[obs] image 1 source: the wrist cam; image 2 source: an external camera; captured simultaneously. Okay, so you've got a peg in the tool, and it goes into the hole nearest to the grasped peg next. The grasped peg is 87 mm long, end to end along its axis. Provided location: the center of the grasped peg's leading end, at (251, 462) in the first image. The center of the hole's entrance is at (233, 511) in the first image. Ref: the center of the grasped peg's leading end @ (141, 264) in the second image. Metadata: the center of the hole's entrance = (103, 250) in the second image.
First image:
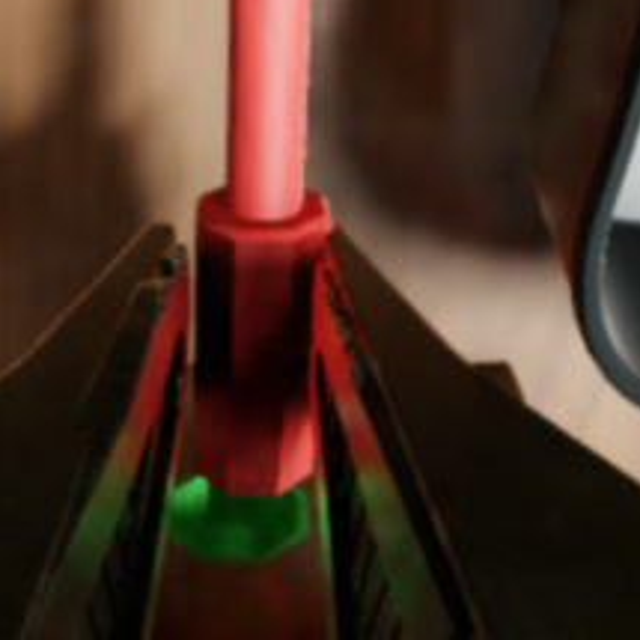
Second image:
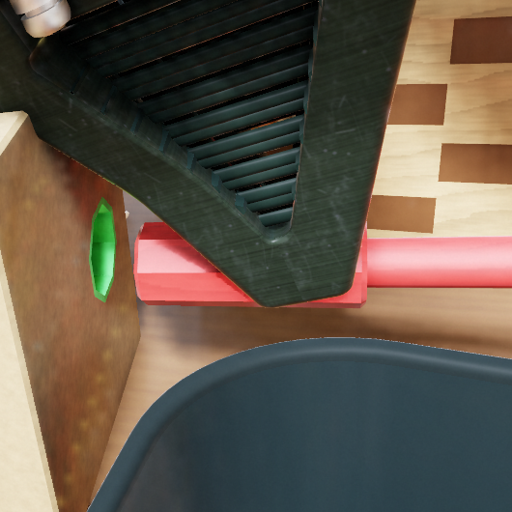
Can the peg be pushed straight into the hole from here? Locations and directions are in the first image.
Not yet. Shift the peg 1.7 mm to the left and 1.8 mm toward the viewer. Then guide it straight in.
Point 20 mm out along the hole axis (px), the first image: (241, 388)
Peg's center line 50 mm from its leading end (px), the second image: (468, 262)
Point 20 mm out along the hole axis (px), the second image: (216, 251)
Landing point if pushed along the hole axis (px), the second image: (102, 263)
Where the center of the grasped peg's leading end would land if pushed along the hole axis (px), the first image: (248, 503)
